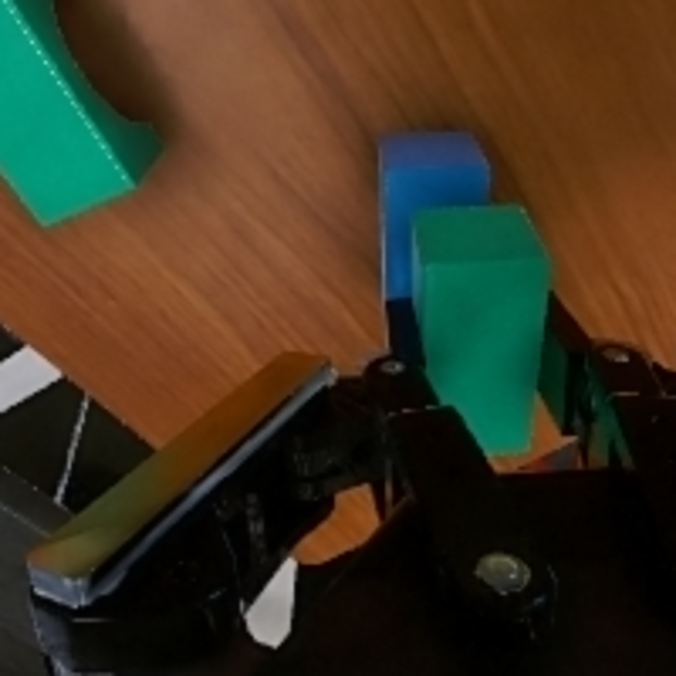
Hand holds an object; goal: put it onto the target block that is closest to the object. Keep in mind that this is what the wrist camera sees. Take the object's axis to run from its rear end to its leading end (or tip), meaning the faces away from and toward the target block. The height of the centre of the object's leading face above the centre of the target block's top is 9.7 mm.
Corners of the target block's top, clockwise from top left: (380, 168), (491, 163), (480, 347), (386, 352)
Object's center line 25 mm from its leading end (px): (477, 359)
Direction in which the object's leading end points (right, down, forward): [-0.05, -0.51, 0.86]
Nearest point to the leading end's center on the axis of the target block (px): (438, 283)
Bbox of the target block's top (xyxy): [380, 163, 491, 352]
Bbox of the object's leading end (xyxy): [410, 202, 522, 386]
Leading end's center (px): (462, 302)
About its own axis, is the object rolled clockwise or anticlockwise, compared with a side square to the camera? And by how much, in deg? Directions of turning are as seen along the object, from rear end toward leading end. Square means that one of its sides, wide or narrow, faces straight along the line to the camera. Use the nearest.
Clockwise, 14°
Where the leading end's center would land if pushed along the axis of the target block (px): (457, 283)
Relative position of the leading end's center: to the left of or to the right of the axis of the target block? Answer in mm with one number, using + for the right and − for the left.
5.1
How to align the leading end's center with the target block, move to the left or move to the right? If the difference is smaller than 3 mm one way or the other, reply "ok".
Left
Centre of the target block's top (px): (434, 265)
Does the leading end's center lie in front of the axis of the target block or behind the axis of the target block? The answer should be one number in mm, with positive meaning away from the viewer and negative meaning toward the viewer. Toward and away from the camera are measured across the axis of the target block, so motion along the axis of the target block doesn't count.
7.9
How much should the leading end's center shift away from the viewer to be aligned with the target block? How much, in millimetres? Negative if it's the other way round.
-7.9
